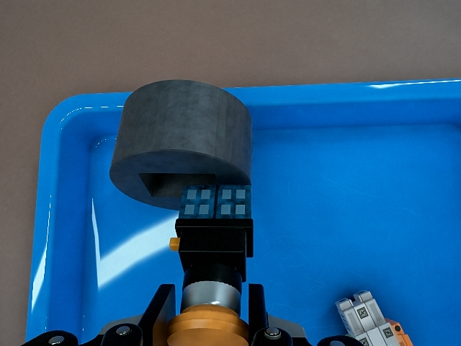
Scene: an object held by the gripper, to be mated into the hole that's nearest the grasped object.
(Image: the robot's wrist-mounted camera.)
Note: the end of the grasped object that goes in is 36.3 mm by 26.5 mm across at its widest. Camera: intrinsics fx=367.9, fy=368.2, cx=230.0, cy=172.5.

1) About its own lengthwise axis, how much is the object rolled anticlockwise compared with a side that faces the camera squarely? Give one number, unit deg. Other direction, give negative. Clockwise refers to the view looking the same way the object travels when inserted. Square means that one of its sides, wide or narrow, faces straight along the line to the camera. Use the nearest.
6.8
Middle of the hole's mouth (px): x=181, y=186

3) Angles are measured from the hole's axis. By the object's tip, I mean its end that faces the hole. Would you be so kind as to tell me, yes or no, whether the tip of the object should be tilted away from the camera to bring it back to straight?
No

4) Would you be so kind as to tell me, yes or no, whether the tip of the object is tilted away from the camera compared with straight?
Yes
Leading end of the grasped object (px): x=219, y=193
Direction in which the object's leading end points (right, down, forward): [0.04, -0.72, 0.69]
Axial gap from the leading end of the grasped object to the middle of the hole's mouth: 3 mm
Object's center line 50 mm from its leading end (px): x=212, y=279
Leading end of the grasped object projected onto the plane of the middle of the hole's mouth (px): x=219, y=188
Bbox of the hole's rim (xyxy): [137, 172, 220, 197]

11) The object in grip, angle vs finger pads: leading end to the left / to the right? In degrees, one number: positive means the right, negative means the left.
0.0
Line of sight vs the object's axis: 49.4°
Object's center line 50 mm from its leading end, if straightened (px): x=213, y=289

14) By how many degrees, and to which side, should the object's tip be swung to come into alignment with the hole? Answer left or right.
1.6 degrees, left

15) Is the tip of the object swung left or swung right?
It's swung right.
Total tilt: 16.6°
